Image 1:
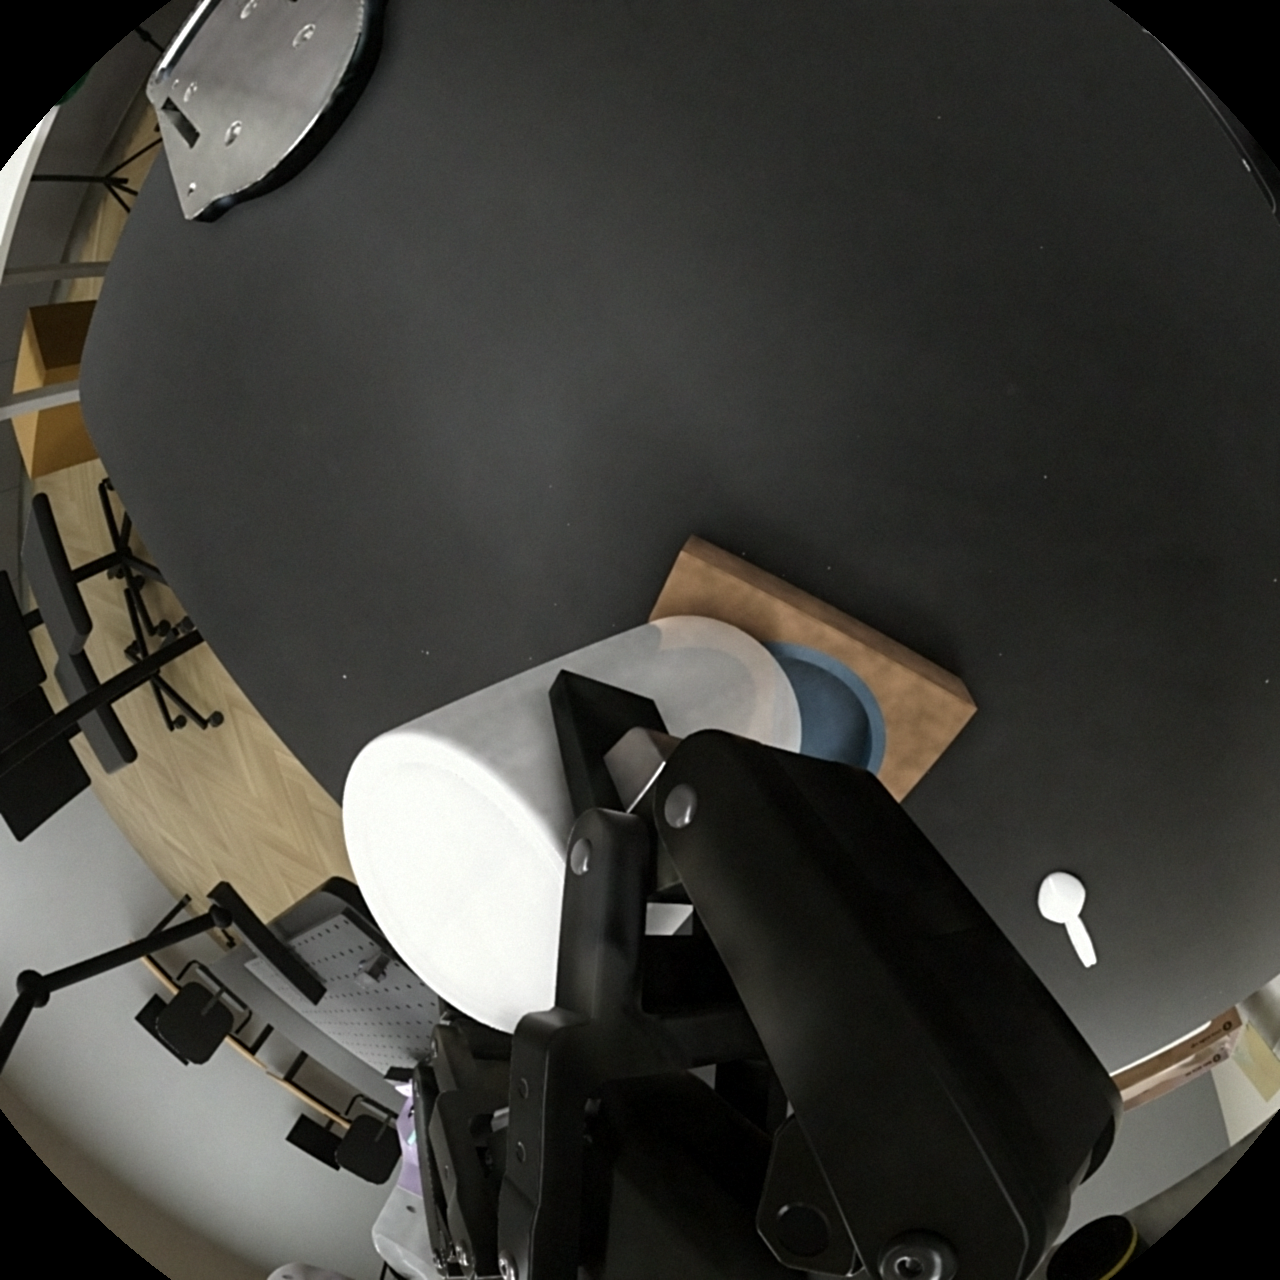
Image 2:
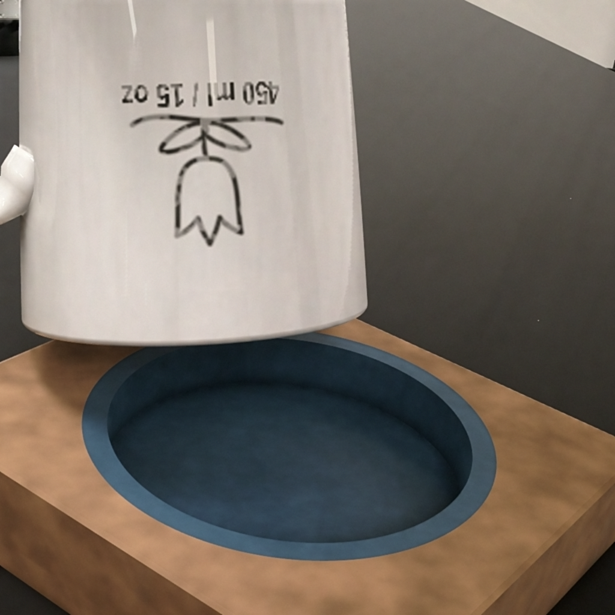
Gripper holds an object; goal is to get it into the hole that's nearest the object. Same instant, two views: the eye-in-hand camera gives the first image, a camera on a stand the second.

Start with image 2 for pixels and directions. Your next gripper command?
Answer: Tilt the object's tail end 8.7 degrees to the right and 17.5 degrees toward the viewer, pivoting on its leading end. Shift the object 26.0 mm to the right and 23.8 mm toward the viewer. Then guide it straight in.
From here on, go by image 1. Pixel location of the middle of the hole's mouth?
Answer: (768,750)
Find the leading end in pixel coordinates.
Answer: (691,726)
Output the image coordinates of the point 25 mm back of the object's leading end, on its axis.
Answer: (665,747)
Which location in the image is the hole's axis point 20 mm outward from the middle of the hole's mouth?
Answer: (765,780)
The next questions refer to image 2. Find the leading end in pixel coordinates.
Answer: (196,313)
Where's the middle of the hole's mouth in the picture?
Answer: (291,427)
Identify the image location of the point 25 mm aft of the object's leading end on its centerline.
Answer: (192,213)
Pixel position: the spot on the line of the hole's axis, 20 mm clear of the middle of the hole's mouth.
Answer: (302,354)
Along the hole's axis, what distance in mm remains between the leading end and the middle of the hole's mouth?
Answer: 14.8 mm
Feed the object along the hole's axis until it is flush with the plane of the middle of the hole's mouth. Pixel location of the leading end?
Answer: (192,365)
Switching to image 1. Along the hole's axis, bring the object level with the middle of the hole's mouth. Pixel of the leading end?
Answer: (697,706)
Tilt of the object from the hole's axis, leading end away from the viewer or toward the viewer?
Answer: Away
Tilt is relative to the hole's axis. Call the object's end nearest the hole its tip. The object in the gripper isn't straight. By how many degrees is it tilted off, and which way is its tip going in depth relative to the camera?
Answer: 14.3°, tip away from the camera
